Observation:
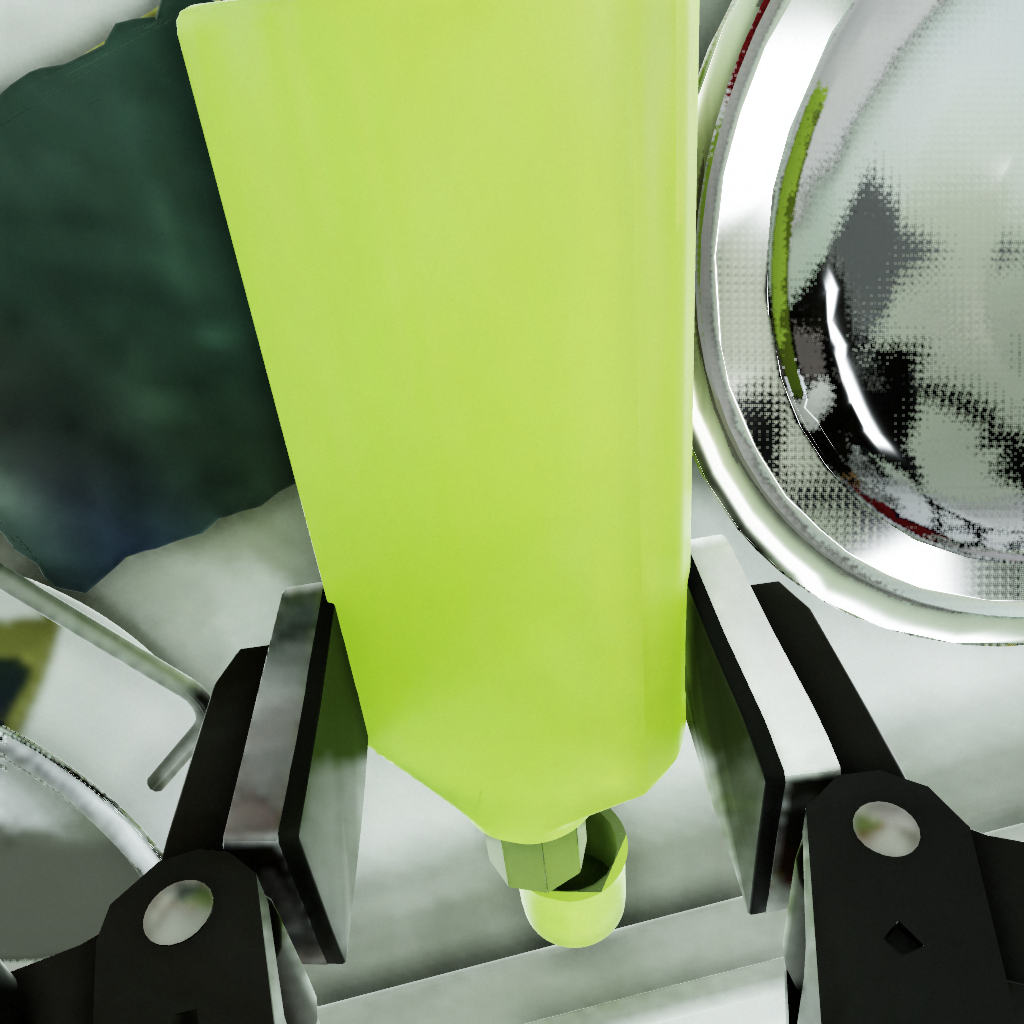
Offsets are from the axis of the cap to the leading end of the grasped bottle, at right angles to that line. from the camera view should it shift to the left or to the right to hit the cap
to the right
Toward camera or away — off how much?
8 mm toward the camera.
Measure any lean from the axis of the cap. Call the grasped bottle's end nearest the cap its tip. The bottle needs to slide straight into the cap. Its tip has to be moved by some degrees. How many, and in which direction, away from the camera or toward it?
5 degrees, away from the camera.
